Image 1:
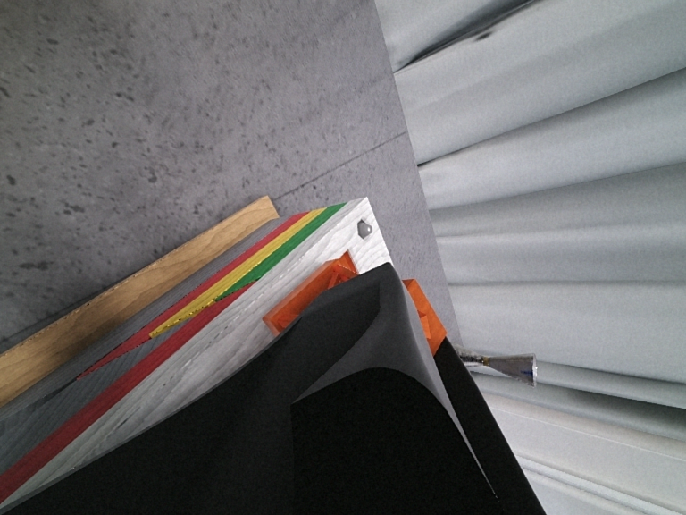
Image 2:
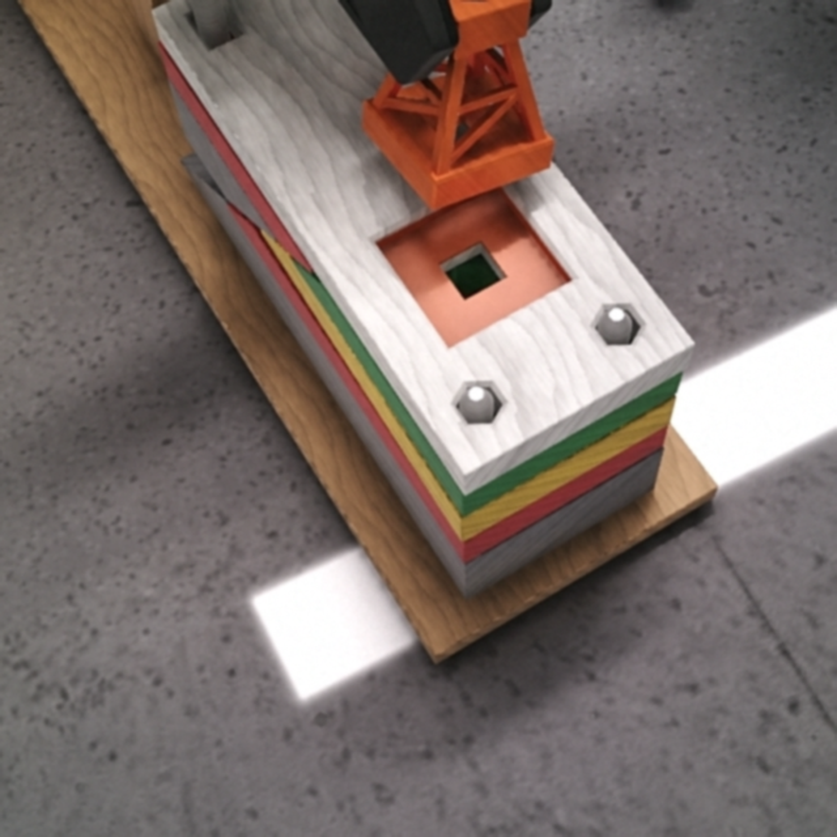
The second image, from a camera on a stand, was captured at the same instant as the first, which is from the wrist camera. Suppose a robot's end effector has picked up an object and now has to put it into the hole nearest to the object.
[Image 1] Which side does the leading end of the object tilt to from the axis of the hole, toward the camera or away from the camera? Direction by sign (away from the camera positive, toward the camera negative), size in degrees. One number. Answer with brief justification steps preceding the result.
Leading end at (321, 321)
10 mm back along its center line: (337, 323)
If it were straight, that would be at (343, 324)
The difference has a component of 5.5 px toward the camera
At about 2.03 px/mm, that's 5.5 / 2.03 = 2.7 mm
Its tail end leans asin(2.7 / 10) = 16° that way, so its leading end points away from the camera
Final answer: 16

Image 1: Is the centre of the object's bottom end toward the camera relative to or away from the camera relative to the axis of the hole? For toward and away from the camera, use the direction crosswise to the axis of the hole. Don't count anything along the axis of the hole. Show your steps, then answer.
Image 1: leading end at (321, 321), hole at (345, 299)
Image 2: leading end at (455, 149), hole at (472, 258)
Let g be the gap along the axis, d the offset away from image 1's camera, and s the offset downward in image 1
s ≈ 9.1 mm
In image 1 it looks -7.9 mm out along the axis: 0.77 g + 0.63 d - 0.03 s = -7.9
In image 2 it looks 23.3 mm out along the axis: 0.52 g - 0.82 d + 0.22 s = 23.3
Solving: g = 7.5 mm, d = -21.2 mm
Final answer: Toward

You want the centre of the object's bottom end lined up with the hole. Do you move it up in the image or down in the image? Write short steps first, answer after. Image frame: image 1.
Leading end at (321, 321), hole at (345, 299)
Gap along the axis ≈ 7.4 mm
Pushed straight in, it lands at (306, 319)
Its miss has a component of 23.7 px down in the image
Scale that way ≈ 2.61 px/mm
Offset = 23.7 / 2.61 = 9.1 mm
Final answer: Up
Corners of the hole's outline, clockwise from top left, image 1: (350, 246), (375, 302), (341, 354), (306, 294)
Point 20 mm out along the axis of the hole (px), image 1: (386, 301)
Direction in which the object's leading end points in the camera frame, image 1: [-0.57, 0.13, 0.81]
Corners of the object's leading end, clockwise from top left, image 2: (360, 129), (477, 90), (551, 170), (432, 213)
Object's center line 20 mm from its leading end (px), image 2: (463, 74)
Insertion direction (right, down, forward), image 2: [0.04, 0.43, 0.90]
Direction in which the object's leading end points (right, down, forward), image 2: [-0.06, 0.64, 0.76]
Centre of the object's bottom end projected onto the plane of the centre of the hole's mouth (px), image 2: (456, 169)

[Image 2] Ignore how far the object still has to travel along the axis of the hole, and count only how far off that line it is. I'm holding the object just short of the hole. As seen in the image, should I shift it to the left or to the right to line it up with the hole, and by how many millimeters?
To the right, 3.1 mm
